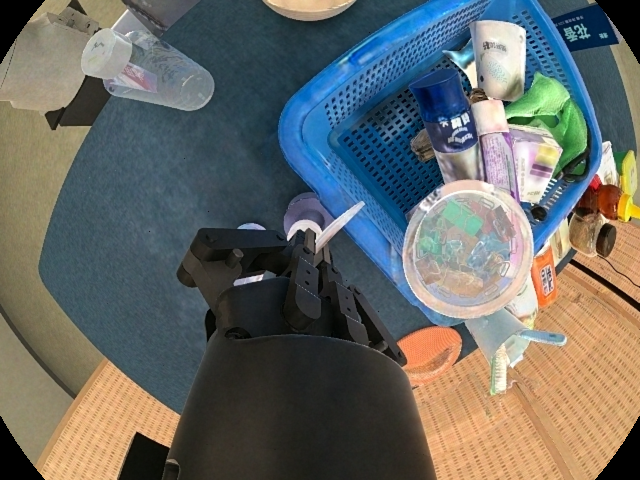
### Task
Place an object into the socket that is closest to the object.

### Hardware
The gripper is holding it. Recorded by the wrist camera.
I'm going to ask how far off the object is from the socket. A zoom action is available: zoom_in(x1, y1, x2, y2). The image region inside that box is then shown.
zoom_in(240, 190, 340, 290)
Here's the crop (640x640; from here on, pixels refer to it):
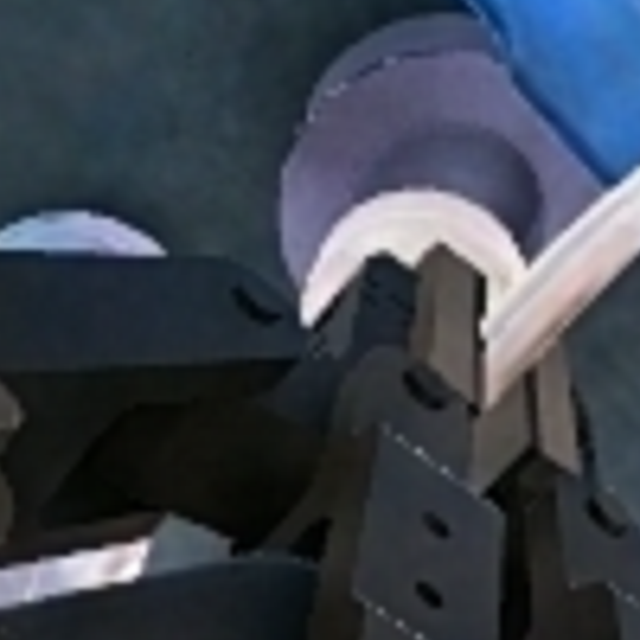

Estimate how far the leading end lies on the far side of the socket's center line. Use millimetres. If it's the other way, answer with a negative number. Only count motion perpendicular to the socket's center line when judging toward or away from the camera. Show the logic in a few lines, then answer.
Leading end at (421, 287), socket at (446, 218)
Gap along the axis ≈ 31.7 mm
Pushed straight in, it lands at (424, 223)
Its miss has a component of 6.4 px farther from the camera
Scale that way ≈ 5.91 px/mm
Offset = 6.4 / 5.91 = 1.1 mm
=> 1.1
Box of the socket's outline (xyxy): [345, 120, 546, 312]
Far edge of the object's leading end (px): (420, 382)
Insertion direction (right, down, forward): [-0.04, -0.34, 0.94]
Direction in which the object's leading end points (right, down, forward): [0.03, -0.41, 0.91]
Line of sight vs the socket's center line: 16°
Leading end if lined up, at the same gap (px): (446, 280)
